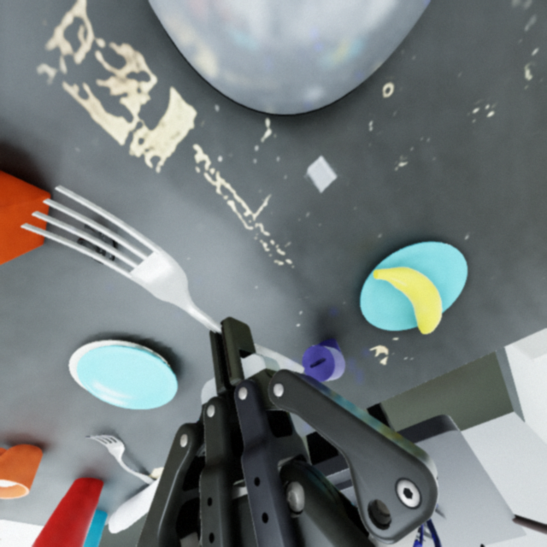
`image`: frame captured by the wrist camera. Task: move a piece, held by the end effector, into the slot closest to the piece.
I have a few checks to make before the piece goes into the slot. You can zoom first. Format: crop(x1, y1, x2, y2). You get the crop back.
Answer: crop(230, 320, 330, 420)
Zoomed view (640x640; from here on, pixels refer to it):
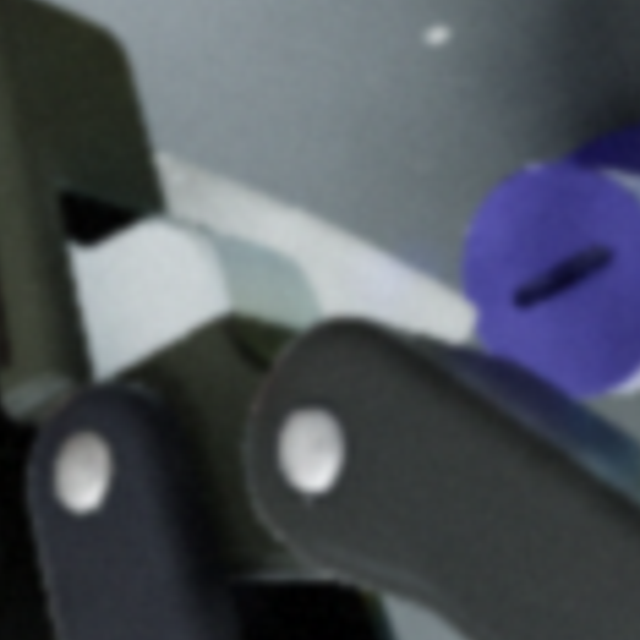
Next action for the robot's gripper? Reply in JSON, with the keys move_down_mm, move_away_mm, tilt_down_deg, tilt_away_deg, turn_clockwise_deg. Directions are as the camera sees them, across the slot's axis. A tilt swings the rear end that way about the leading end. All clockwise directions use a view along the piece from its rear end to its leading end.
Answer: {"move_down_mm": -8.3, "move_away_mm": -10.1, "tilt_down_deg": 18, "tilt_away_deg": -6, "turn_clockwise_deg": 0}
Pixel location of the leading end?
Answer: (443, 345)
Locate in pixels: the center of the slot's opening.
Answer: (561, 276)
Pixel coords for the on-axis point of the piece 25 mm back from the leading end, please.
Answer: (341, 283)
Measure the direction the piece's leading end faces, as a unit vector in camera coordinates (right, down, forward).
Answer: [0.57, 0.57, 0.59]
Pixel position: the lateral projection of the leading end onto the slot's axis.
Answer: (509, 275)
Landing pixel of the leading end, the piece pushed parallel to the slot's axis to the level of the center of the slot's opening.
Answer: (500, 341)
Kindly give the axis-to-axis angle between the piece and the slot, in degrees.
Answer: 19
